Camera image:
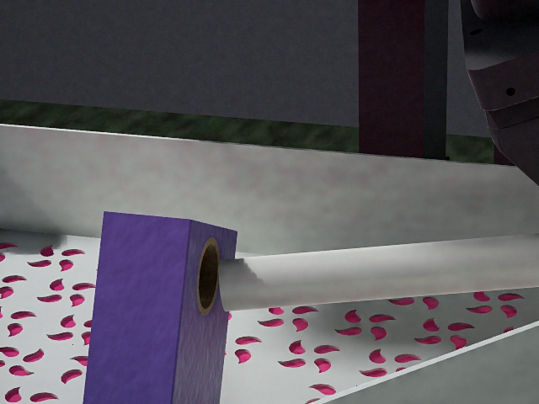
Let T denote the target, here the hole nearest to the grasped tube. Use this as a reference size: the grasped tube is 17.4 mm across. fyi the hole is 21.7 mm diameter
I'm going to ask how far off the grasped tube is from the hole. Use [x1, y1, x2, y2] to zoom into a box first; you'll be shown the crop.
[140, 134, 410, 404]
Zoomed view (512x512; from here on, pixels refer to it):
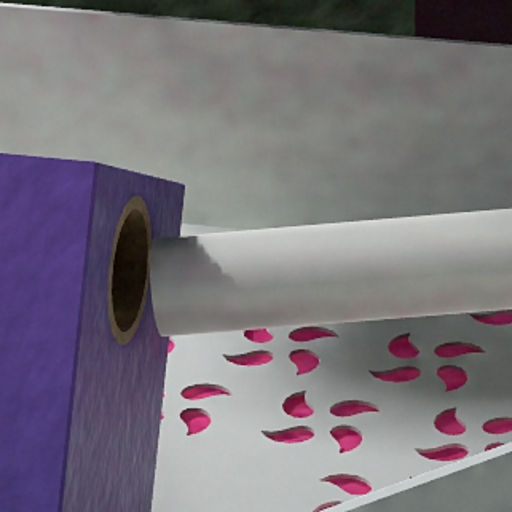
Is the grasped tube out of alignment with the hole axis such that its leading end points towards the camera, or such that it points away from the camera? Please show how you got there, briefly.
If it were straight, the grasped tube would be seen about 75° from end-on
It's seen about 81° from end-on
Its back end leans 81 - 75 = 6° away from the camera, so its leading end points towards the camera
Final answer: Towards
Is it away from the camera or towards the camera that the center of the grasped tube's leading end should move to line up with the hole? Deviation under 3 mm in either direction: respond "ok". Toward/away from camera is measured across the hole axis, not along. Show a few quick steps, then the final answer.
Leading end at (158, 287), hole at (130, 270)
Gap along the axis ≈ 5.0 mm
Pushed straight in, it lands at (131, 284)
Its miss has a component of 2.9 px away from the camera
Scale that way ≈ 1.56 px/mm
Offset = 2.9 / 1.56 = 1.9 mm
Final answer: ok
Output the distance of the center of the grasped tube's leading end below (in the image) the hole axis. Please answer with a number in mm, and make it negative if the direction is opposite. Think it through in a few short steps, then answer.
Leading end at (158, 287), hole at (130, 270)
Gap along the axis ≈ 5.0 mm
Pushed straight in, it lands at (131, 284)
Its miss has a component of 13.9 px down in the image
Scale that way ≈ 5.67 px/mm
Offset = 13.9 / 5.67 = 2.5 mm
Final answer: +2.5
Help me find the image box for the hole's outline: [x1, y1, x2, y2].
[111, 208, 148, 331]
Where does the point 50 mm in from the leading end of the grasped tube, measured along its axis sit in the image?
(440, 264)
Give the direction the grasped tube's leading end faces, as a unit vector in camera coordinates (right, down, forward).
[-0.99, 0.09, 0.13]
